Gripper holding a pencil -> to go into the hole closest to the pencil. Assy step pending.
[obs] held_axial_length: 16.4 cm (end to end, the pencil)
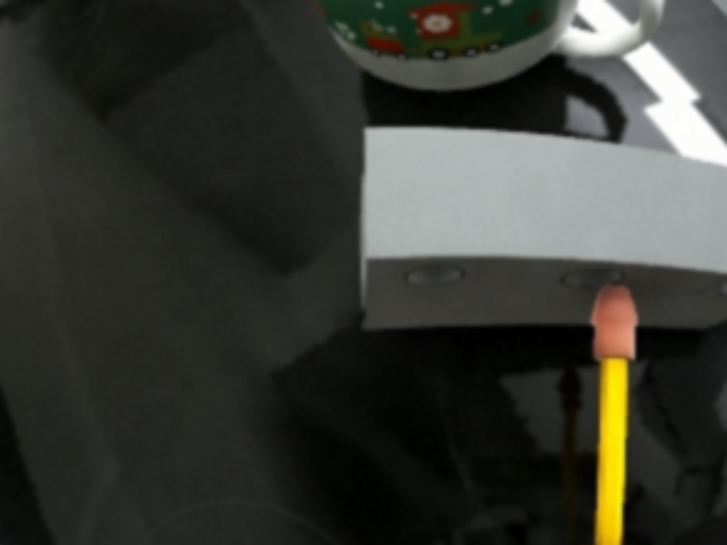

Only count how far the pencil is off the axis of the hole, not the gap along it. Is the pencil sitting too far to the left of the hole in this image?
No
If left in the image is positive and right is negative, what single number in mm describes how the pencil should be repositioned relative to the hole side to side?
+6.2 mm
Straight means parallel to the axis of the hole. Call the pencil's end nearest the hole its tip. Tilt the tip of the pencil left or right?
Left
